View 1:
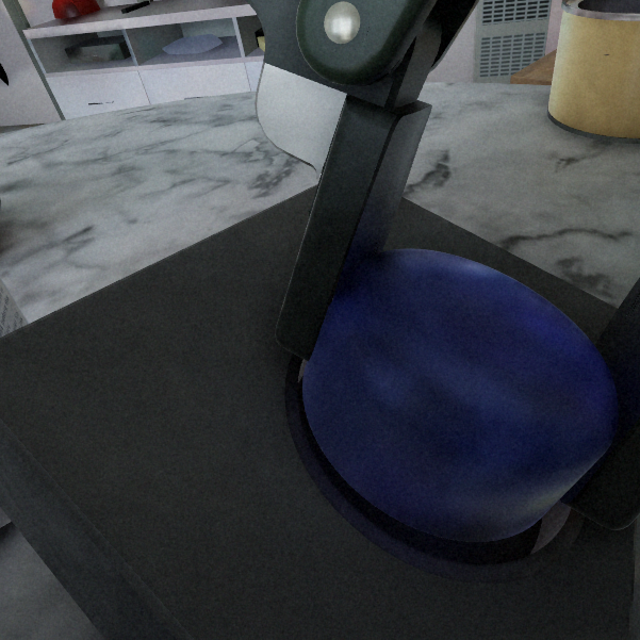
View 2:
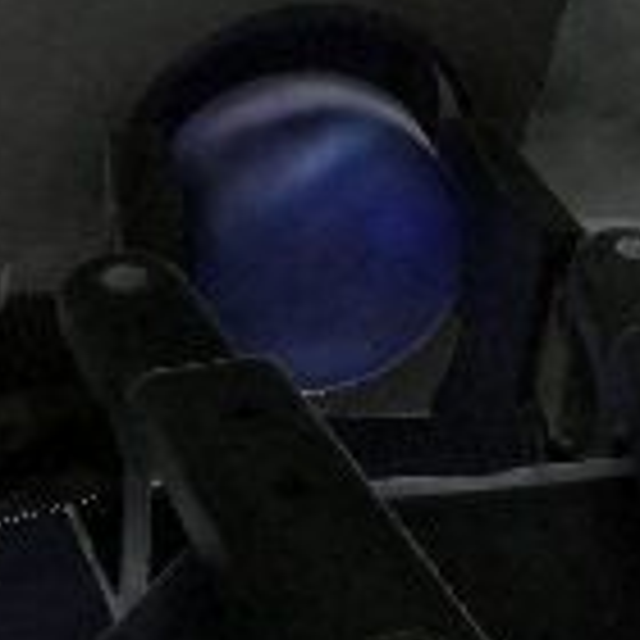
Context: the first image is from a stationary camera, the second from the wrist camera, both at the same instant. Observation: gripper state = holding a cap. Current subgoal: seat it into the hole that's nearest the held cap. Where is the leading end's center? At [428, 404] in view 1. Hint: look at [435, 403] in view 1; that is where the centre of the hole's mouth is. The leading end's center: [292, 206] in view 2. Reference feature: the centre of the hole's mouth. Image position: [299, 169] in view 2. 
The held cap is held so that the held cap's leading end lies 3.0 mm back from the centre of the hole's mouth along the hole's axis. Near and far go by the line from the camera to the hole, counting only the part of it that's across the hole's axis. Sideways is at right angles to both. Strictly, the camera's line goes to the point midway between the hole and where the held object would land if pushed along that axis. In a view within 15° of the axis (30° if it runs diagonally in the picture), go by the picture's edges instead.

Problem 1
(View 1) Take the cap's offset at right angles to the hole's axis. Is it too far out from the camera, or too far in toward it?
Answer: Too far in toward the camera, 3.8 mm.

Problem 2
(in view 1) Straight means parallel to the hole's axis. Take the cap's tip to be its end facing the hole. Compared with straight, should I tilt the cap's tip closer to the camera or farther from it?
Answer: Farther from the camera.
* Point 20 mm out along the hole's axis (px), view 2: [331, 259]
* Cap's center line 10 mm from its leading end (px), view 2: [306, 245]
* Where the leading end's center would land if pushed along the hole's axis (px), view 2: [287, 193]
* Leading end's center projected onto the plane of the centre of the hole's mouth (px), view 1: [422, 416]
